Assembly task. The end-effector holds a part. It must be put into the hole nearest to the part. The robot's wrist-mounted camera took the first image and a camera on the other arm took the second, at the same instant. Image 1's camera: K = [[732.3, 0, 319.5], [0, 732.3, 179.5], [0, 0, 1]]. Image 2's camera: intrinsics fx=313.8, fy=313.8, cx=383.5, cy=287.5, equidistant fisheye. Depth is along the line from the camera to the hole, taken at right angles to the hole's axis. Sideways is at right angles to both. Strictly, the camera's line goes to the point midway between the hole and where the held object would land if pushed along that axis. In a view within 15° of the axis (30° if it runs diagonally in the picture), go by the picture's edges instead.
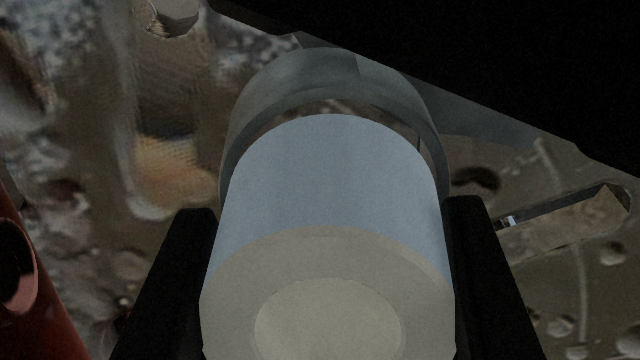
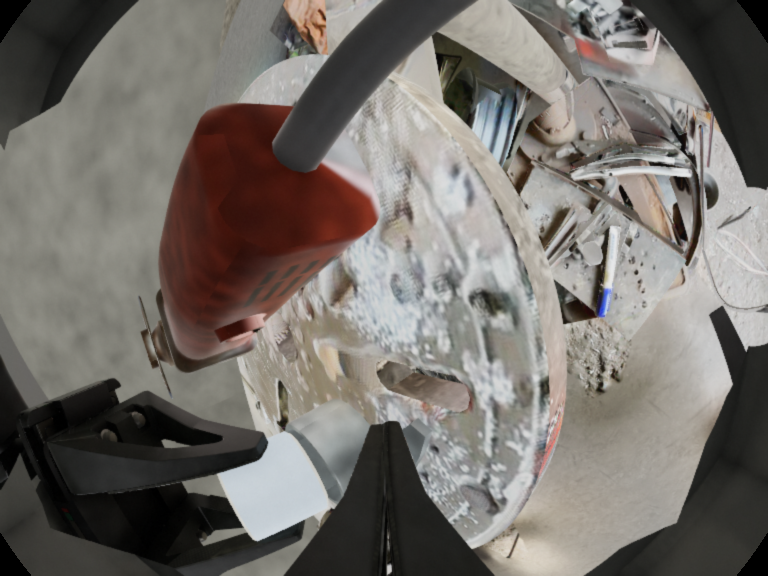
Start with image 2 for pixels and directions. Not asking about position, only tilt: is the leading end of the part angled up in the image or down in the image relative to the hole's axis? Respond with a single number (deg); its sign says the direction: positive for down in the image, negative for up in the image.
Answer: +6
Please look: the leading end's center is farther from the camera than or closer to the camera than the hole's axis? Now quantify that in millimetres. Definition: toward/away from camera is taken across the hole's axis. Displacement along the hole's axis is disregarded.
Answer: Closer, 0.5 mm
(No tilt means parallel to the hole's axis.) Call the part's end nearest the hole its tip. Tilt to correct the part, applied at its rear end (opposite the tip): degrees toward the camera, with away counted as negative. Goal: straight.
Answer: 2°
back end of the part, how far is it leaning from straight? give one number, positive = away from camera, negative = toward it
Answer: +2°
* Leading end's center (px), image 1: [332, 202]
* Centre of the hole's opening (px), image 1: [335, 195]
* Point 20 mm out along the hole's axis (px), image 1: [341, 260]
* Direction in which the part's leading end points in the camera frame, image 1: [0.03, -0.53, 0.85]
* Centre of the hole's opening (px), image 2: [312, 466]
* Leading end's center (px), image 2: [306, 469]
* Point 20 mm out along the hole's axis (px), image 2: [270, 491]
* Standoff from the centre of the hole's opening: 2.7 mm
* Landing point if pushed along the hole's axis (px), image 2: [312, 465]
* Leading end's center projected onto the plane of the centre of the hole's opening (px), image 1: [331, 194]
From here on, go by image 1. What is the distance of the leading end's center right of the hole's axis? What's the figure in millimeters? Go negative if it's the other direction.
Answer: -0.6
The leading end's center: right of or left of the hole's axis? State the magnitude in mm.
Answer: Left, 0.6 mm
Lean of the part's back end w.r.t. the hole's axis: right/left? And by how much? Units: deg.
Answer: Left, 4 deg
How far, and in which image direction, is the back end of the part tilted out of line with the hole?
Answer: 4° to the left
